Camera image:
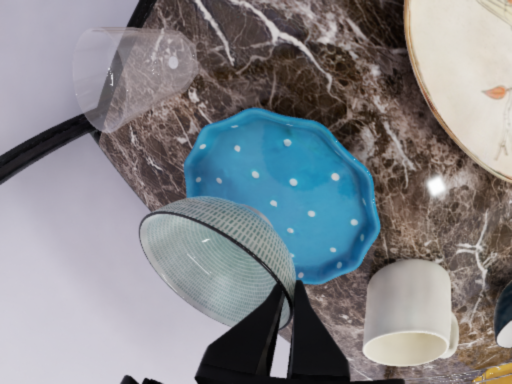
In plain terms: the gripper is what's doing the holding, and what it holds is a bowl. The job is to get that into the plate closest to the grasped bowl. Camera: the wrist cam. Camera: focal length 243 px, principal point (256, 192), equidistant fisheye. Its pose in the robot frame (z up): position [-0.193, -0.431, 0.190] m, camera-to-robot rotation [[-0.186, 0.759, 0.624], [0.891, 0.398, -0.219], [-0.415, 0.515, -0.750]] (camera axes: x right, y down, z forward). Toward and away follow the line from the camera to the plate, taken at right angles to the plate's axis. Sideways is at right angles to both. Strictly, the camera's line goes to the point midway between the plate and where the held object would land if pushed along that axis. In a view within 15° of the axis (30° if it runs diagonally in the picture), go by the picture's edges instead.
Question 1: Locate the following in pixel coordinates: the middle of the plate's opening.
(269, 216)
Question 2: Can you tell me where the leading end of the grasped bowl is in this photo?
(247, 227)
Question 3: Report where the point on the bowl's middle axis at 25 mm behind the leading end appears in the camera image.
(232, 249)
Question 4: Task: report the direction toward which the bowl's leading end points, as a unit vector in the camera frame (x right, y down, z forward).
[0.42, -0.52, 0.74]
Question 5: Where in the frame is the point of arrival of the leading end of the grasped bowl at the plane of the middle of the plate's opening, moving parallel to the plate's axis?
(267, 199)
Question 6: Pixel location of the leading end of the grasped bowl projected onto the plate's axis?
(250, 244)
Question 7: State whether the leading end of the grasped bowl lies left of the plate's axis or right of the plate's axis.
Left
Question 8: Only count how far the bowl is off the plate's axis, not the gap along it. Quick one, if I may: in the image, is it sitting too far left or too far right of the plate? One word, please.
left
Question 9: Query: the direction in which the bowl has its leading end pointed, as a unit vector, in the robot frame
[-0.01, 0.00, -1.00]
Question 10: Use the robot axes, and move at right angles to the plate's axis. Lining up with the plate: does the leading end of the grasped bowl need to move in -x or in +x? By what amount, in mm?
17.7 mm +x
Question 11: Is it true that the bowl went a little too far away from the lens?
No
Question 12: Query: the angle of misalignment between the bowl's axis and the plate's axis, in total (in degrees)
1
